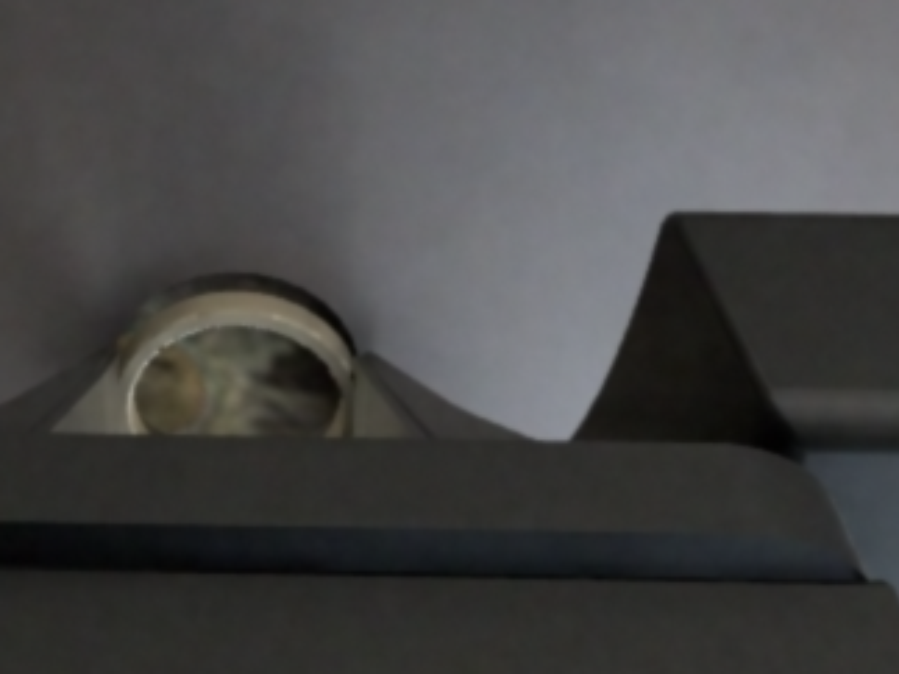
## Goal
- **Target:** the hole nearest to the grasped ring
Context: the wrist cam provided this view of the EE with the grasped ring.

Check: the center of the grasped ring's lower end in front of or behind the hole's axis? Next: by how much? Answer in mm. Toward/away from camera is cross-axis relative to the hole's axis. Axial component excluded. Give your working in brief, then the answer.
Leading end at (236, 391), hole at (236, 373)
Gap along the axis ≈ 0.7 mm
Pushed straight in, it lands at (236, 386)
Its miss has a component of 13.0 px away from the viewer
Scale that way ≈ 6.39 px/mm
Offset = 13.0 / 6.39 = 2.0 mm
Answer: 2.0 mm behind
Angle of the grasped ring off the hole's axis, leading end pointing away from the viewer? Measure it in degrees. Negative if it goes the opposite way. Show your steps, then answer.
If it were straight, the grasped ring would be seen about 46° from end-on
It's seen about 45° from end-on
Its tail end leans 46 - 45 = 1° toward the viewer, so its leading end points away from the viewer
Answer: 1
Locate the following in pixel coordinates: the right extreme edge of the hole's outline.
(360, 375)
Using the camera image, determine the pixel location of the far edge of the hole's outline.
(234, 468)
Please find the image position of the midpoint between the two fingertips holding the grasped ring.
(231, 380)
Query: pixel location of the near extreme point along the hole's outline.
(237, 271)
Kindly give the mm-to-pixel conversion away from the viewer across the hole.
6.4
